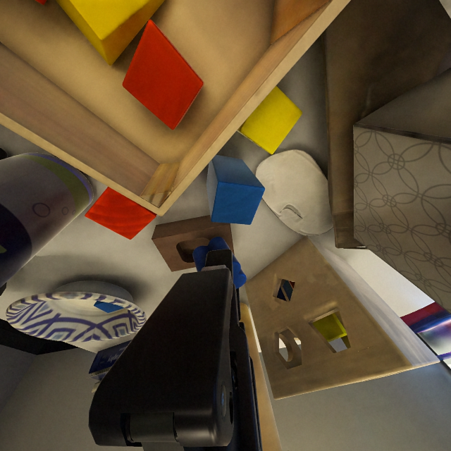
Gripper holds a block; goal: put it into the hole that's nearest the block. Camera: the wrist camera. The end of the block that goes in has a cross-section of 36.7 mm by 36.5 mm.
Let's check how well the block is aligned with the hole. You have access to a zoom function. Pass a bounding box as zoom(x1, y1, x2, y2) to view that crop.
zoom(110, 170, 250, 310)
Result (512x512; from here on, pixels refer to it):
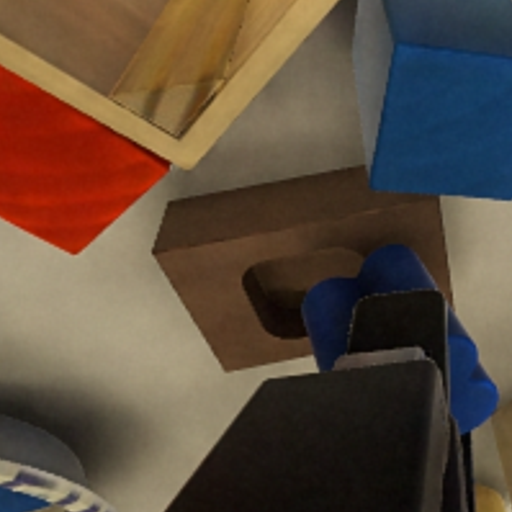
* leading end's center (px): [373, 307]
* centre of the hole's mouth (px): [313, 296]
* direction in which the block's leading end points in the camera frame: [-0.37, -0.43, 0.82]
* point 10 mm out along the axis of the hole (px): [312, 321]
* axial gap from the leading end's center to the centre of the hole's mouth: 11 mm
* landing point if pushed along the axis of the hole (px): [371, 280]
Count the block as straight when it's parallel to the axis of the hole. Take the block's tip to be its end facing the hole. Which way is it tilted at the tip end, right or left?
left
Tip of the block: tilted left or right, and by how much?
Left by 13°
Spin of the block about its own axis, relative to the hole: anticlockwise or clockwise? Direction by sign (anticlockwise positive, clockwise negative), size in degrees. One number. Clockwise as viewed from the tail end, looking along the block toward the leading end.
12
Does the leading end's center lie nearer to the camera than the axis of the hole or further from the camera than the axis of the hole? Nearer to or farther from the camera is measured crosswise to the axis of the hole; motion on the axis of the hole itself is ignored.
nearer
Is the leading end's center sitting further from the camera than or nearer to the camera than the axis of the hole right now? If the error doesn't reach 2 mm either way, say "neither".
nearer
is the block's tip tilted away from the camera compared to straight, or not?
yes
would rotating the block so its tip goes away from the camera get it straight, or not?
no
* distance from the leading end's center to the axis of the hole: 19 mm
